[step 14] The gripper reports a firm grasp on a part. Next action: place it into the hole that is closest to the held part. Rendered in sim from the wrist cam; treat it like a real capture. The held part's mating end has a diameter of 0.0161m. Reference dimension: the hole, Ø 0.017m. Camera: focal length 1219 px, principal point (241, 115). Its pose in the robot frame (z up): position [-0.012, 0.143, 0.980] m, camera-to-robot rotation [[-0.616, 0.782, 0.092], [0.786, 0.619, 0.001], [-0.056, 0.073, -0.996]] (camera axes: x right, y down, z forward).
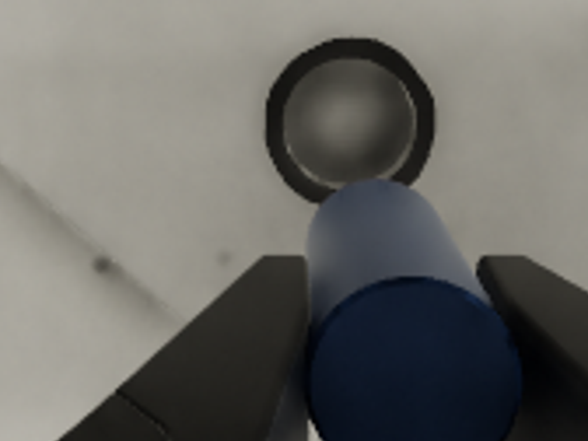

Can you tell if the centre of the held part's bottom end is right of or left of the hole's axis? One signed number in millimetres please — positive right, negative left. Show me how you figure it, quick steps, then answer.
Leading end at (376, 248), hole at (349, 125)
Gap along the axis ≈ 17.9 mm
Pushed straight in, it lands at (368, 222)
Its miss has a component of 19.8 px right
Scale that way ≈ 7.85 px/mm
Offset = 19.8 / 7.85 = 2.5 mm
Final answer: 2.5

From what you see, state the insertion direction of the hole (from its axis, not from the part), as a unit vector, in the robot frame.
[0.00, 0.00, -1.00]

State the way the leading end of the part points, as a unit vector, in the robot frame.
[-0.01, -0.01, -1.00]

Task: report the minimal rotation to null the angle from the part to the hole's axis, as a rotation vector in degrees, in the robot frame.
[0, -1, 0]

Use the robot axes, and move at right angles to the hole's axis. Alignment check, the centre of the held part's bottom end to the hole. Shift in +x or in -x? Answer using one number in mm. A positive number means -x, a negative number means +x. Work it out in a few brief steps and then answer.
Move right ≈ -2.5 mm, along [-0.62, 0.79, 0.00]
Move down in the image ≈ -12.5 mm, along [0.79, 0.62, 0.00]
x: -2.5 × -0.62 + -12.5 × 0.79 = -8.3 mm
Final answer: 8.3

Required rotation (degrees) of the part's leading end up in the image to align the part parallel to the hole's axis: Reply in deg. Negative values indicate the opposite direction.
-1

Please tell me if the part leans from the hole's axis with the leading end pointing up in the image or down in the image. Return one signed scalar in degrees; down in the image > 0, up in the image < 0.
-1

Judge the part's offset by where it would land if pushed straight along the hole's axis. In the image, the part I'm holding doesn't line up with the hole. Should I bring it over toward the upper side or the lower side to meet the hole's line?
upper

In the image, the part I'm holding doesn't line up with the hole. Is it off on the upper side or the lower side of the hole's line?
lower
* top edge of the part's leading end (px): (376, 178)
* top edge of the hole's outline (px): (349, 57)
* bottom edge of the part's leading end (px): (375, 317)
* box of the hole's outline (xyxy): [282, 58, 417, 191]
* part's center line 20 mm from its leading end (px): (387, 288)
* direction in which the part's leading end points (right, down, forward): [0.06, -0.09, 0.99]
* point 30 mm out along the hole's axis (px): (358, 148)
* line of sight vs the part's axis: 12°
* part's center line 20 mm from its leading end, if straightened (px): (387, 285)
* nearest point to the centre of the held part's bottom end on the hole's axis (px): (354, 138)
